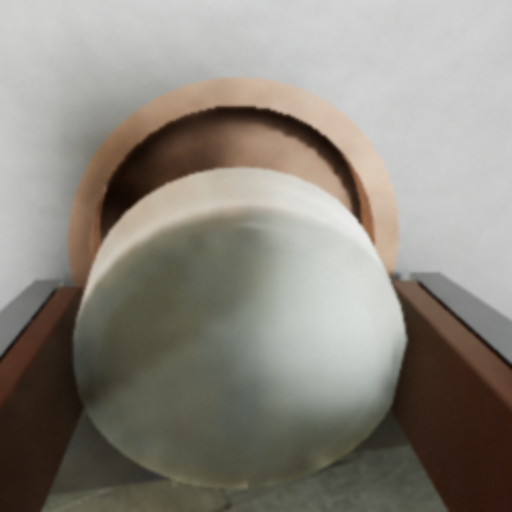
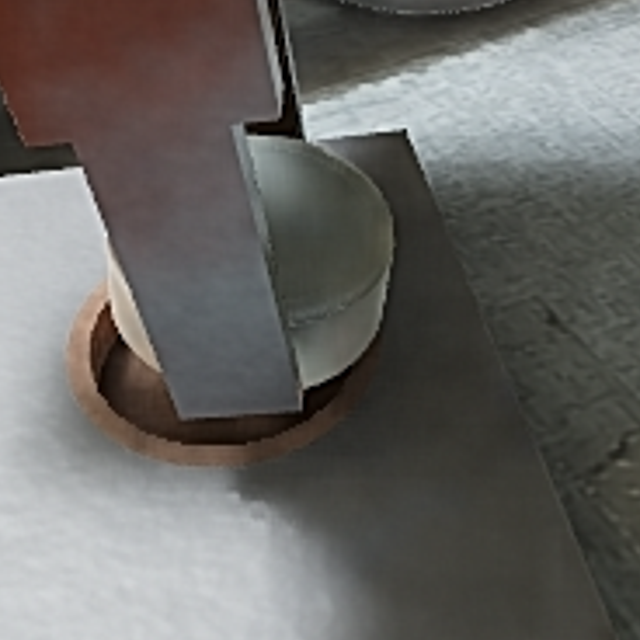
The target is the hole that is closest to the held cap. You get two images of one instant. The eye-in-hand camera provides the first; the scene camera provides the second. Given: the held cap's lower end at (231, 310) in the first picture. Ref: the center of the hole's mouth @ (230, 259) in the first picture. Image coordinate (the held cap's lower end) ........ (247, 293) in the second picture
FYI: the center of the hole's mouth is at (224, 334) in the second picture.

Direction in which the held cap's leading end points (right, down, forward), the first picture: [0.04, -0.62, 0.78]
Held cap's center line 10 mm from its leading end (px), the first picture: (234, 349)
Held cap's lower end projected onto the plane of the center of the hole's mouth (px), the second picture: (250, 334)

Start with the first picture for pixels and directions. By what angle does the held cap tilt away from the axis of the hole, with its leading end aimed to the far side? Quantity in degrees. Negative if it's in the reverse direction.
-6
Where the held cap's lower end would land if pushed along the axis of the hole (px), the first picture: (229, 285)
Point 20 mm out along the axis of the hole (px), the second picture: (213, 241)

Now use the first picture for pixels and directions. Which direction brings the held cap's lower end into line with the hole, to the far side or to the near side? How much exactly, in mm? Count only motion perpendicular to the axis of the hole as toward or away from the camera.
4.2 mm to the near side

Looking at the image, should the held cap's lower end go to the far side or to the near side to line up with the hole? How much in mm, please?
4.2 mm to the near side
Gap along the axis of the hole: 9.2 mm

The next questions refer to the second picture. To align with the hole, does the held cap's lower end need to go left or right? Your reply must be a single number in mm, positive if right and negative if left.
-4.2

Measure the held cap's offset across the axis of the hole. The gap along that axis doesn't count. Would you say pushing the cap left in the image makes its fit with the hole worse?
No
